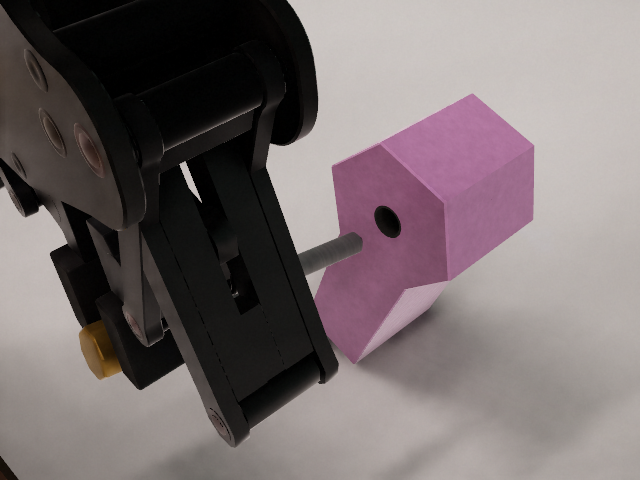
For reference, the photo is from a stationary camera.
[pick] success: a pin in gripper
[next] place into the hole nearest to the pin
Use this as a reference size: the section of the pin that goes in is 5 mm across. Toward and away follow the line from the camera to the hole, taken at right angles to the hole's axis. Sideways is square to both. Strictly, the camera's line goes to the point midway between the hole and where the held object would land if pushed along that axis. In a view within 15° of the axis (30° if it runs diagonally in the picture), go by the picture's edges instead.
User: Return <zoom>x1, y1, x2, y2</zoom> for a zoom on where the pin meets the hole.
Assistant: <zoom>280, 160, 430, 310</zoom>
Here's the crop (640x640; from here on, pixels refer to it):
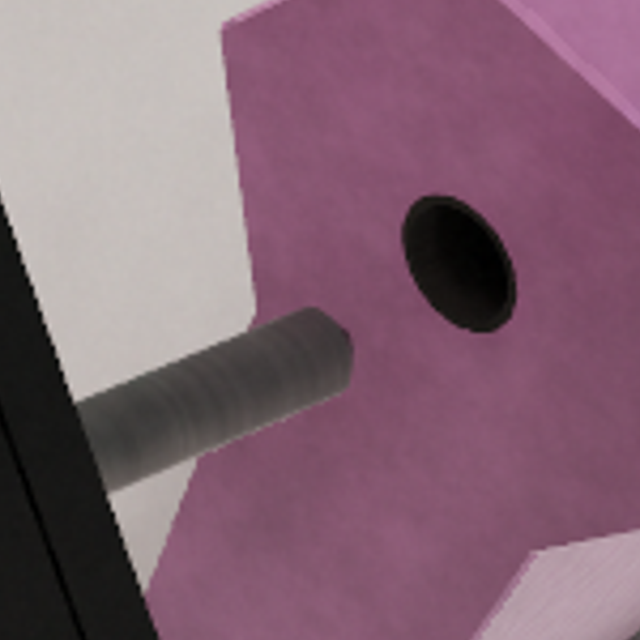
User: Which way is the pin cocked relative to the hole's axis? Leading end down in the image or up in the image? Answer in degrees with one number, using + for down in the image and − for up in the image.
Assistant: +7.1
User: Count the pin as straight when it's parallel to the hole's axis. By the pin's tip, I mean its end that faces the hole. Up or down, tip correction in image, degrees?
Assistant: Up 7.1°
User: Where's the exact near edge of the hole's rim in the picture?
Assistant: (493, 242)
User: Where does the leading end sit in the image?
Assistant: (339, 343)
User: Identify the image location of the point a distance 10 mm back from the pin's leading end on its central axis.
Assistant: (195, 404)
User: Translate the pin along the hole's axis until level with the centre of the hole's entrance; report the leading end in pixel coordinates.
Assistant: (443, 278)
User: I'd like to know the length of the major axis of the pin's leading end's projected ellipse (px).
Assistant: 94
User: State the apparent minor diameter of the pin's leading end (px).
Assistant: 56
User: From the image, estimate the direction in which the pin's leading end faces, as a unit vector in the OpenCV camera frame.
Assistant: [0.77, -0.32, 0.55]
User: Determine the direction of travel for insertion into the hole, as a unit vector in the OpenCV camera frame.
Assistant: [0.72, -0.43, 0.55]
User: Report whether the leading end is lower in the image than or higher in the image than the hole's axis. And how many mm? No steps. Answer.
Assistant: 0.2 mm lower
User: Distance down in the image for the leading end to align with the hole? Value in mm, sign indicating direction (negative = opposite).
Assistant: -0.2
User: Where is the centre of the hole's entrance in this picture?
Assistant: (458, 264)
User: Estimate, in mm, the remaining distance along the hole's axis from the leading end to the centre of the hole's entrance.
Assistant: 8.3 mm
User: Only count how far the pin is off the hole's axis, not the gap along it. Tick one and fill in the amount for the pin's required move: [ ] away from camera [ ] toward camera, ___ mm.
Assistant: Toward camera, 1.7 mm
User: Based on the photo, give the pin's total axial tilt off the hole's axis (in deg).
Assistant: 7.2
